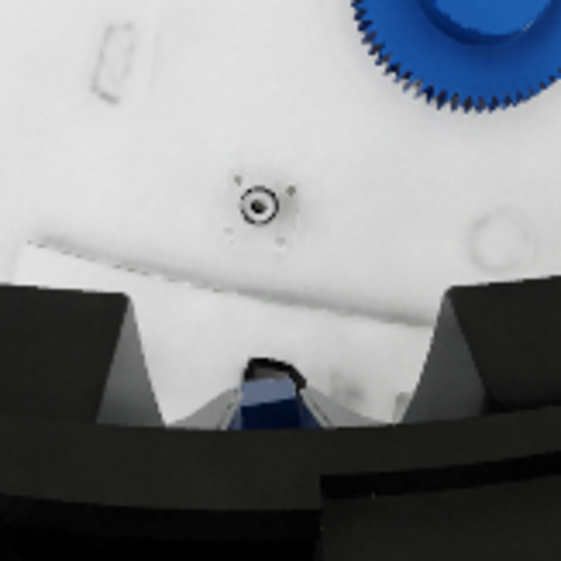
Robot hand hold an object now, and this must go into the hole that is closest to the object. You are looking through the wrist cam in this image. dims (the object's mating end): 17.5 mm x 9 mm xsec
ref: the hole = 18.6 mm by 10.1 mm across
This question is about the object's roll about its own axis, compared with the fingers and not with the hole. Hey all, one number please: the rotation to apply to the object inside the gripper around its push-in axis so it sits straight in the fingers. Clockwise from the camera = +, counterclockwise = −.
10°

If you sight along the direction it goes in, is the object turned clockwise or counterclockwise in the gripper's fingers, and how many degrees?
Counterclockwise, 10 degrees

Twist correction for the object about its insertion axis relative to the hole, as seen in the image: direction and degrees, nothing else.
clockwise 22°
